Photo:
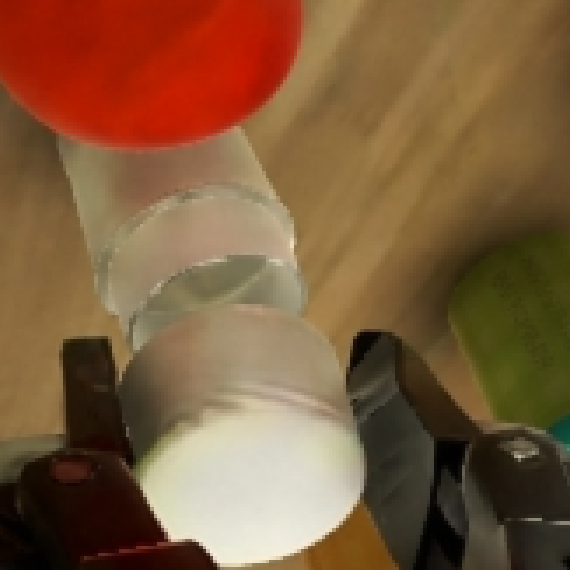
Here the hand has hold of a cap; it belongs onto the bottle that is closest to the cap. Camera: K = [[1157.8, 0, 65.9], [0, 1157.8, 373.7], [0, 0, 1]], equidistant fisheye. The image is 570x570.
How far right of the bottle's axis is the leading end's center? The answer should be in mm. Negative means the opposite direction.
-2

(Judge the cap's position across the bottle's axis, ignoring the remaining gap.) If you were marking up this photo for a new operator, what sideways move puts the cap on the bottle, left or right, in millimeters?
Right, 2 mm

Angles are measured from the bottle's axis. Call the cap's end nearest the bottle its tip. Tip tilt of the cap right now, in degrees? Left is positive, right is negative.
-4.6°

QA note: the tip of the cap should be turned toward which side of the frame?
Left

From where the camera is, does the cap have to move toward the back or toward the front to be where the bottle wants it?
back

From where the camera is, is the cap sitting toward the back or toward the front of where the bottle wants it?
front

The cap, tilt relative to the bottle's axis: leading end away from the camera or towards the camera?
away

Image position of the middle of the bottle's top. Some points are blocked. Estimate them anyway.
(218, 320)

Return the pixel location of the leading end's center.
(229, 392)

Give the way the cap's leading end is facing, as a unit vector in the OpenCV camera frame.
[-0.06, -0.68, 0.73]

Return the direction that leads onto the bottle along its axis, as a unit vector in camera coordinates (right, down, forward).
[-0.20, -0.79, 0.59]

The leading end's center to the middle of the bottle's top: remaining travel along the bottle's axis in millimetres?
15 mm

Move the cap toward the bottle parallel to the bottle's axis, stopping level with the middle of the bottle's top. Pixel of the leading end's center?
(201, 313)

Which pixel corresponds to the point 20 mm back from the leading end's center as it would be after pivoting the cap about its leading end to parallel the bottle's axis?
(269, 509)
